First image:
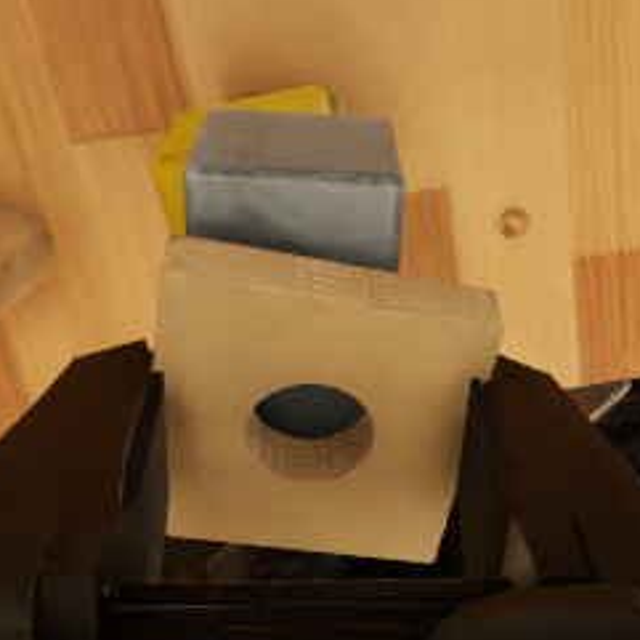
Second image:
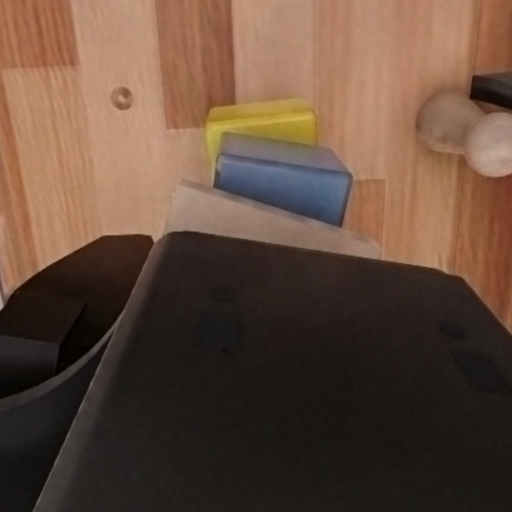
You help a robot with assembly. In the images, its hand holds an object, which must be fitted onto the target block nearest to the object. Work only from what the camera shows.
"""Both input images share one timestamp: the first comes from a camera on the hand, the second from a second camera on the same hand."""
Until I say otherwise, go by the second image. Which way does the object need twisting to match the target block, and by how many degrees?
Counterclockwise, 7°

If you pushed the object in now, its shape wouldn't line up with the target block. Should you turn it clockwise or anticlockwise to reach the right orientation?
Turn it anticlockwise.

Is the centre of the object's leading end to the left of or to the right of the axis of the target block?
Left

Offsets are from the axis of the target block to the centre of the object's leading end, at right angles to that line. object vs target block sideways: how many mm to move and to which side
3.0 mm, right

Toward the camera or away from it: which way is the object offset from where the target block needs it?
Toward

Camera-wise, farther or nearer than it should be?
Nearer

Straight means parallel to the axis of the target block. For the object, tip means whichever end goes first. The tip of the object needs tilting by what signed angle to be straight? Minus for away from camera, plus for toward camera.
+7°
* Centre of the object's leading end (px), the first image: (313, 391)
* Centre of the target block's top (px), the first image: (292, 371)
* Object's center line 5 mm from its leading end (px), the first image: (313, 414)
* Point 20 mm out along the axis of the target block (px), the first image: (288, 450)
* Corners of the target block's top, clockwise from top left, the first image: (181, 166), (408, 176), (382, 538), (192, 538)
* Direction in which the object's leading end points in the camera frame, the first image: [-0.10, -0.56, 0.82]
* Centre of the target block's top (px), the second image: (262, 293)
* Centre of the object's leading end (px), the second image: (249, 302)
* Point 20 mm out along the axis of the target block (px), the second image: (266, 337)
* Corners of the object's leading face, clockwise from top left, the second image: (179, 178), (375, 233), (312, 412), (130, 368)
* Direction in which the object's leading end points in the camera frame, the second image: [-0.03, -0.26, 0.96]
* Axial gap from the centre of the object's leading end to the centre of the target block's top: 5.4 mm
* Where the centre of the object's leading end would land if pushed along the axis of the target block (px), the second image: (249, 292)
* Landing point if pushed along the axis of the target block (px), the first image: (313, 372)

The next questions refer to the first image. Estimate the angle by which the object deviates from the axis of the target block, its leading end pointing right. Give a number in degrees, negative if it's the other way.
0

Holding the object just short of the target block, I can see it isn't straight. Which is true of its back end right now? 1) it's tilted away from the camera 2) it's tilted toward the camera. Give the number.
1

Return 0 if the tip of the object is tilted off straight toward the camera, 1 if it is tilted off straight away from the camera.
0
